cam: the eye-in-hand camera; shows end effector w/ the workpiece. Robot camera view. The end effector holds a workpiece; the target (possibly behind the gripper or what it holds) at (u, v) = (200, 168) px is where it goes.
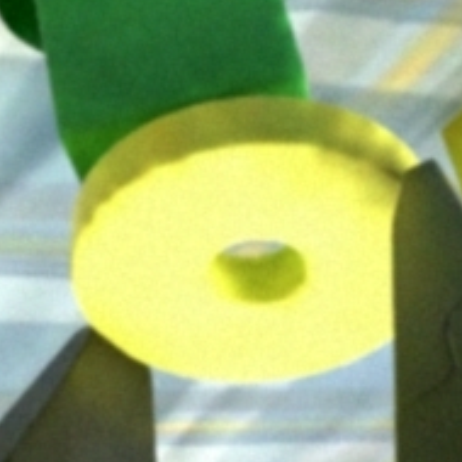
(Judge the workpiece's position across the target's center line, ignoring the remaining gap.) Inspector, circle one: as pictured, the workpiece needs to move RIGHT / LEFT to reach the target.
Left
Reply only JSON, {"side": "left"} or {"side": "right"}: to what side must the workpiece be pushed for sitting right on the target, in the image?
{"side": "left"}
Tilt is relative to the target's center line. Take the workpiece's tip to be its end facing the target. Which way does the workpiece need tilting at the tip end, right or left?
Left
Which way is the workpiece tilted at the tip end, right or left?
Right
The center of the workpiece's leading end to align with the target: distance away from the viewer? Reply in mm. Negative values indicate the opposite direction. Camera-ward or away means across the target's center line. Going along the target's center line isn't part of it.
-2
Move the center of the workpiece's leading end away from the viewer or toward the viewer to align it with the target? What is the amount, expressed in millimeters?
2 mm toward
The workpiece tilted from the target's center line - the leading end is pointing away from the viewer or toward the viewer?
Away
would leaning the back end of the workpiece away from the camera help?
yes
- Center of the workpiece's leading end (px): (251, 223)
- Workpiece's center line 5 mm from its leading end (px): (255, 255)
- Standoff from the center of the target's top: 8 mm
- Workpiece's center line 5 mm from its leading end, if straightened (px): (260, 260)
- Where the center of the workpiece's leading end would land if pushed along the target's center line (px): (237, 166)
